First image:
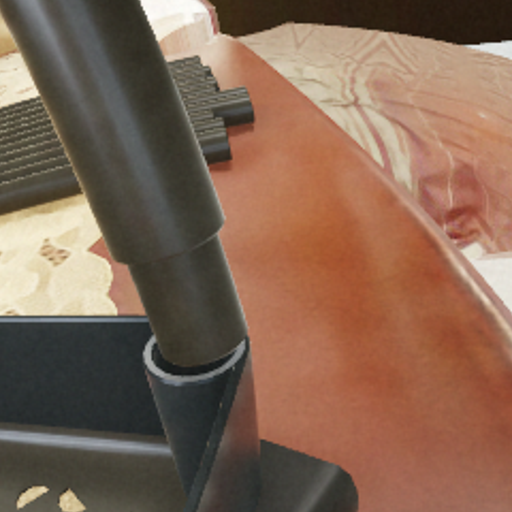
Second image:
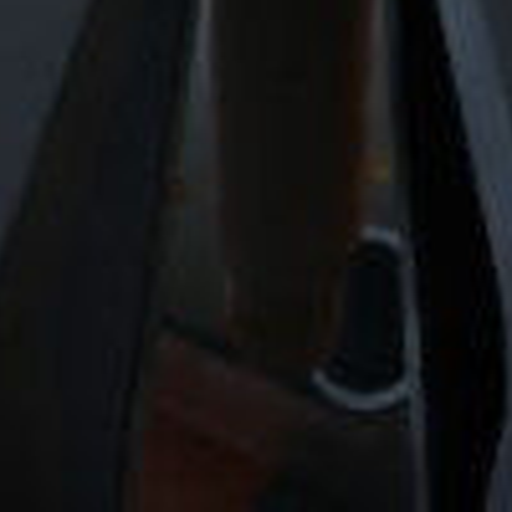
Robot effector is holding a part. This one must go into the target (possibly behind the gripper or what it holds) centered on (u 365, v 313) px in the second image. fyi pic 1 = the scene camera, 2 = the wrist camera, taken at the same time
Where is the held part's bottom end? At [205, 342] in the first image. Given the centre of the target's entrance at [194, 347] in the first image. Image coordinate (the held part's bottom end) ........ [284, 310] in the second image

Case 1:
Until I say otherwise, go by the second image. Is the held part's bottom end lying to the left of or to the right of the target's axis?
left
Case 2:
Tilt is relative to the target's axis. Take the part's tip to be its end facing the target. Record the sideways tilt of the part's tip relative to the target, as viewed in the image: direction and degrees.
Left, 11°
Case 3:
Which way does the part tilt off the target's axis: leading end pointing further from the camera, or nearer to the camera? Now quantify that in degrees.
nearer, 3°
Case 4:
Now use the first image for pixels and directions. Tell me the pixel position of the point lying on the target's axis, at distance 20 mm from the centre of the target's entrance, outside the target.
[168, 242]
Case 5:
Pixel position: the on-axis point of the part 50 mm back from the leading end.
[73, 12]
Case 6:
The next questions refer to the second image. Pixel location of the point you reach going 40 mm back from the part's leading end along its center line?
[291, 72]
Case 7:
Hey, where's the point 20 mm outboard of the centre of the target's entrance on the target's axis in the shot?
[344, 227]
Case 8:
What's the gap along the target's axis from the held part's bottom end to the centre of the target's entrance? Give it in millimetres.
7.0 mm
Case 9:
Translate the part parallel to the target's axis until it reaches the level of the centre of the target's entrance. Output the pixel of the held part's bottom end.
[293, 338]
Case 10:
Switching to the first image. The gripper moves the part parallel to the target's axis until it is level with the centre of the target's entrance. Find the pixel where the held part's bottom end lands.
[212, 378]
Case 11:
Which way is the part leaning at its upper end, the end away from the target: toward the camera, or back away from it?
Back away from it
